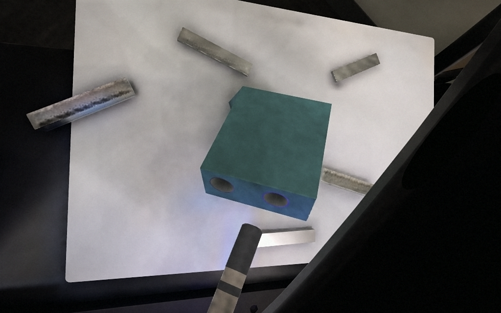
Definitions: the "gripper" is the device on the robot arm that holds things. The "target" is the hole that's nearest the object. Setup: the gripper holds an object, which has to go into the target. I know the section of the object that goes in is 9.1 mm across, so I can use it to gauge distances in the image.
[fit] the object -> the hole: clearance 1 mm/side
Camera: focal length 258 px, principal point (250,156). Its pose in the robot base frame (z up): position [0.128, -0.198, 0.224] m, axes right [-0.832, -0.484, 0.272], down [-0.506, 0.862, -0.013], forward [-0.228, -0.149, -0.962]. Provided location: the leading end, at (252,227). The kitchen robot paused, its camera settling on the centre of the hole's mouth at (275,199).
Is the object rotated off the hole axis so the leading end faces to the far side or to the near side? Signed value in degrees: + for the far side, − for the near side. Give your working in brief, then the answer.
Leading end at (252,227)
20 mm back along its center line: (234,276)
If it were straight, that would be at (237,276)
The difference has a component of 2.4 px to the far side
At about 0.64 px/mm, that's 2.4 / 0.64 = 3.8 mm
Its tail end leans asin(3.8 / 20) = 11° that way, so its leading end points to the near side
Answer: -11
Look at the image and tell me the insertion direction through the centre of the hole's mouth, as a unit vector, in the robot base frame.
[0.00, -0.87, -0.49]
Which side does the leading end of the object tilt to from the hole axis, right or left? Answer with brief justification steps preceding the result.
Leading end at (252,227)
20 mm back along its center line: (234,276)
If it were straight, that would be at (237,276)
The difference has a component of 3.7 px left
At about 2.64 px/mm, that's 3.7 / 2.64 = 1.4 mm
Its tail end leans asin(1.4 / 20) = 4° that way, so its leading end points right
Answer: right
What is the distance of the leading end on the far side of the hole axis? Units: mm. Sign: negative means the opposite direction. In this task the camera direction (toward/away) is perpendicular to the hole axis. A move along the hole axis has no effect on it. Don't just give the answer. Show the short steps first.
Leading end at (252,227), hole at (275,199)
Gap along the axis ≈ 14.7 mm
Pushed straight in, it lands at (262,197)
Its miss has a component of 2.0 px to the far side
Scale that way ≈ 1.1 px/mm
Offset = 2.0 / 1.1 = 1.8 mm
Answer: 1.8
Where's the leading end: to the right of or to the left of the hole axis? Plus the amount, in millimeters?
6.1 mm left
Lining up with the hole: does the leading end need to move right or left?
right
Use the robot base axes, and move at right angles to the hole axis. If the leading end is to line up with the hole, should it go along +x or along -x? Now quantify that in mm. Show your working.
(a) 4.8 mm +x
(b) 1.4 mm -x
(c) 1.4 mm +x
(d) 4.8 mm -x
Move right ≈ 6.1 mm, along [-0.91, -0.21, 0.36]
Move to the far side ≈ -1.8 mm, along [-0.42, 0.45, -0.79]
x: 6.1 × -0.91 + -1.8 × -0.42 = -4.8 mm
Answer: d
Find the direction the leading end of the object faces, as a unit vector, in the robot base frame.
[0.01, -0.95, -0.31]
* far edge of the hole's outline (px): (273,205)
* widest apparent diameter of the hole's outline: 25 px
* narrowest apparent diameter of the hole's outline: 12 px
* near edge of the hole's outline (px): (277,193)
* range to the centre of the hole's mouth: 11.7 cm
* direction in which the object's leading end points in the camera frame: [0.37, -0.82, 0.43]
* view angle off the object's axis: 78 degrees
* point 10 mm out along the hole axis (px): (270,219)
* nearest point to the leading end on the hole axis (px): (267,230)
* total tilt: 12 degrees
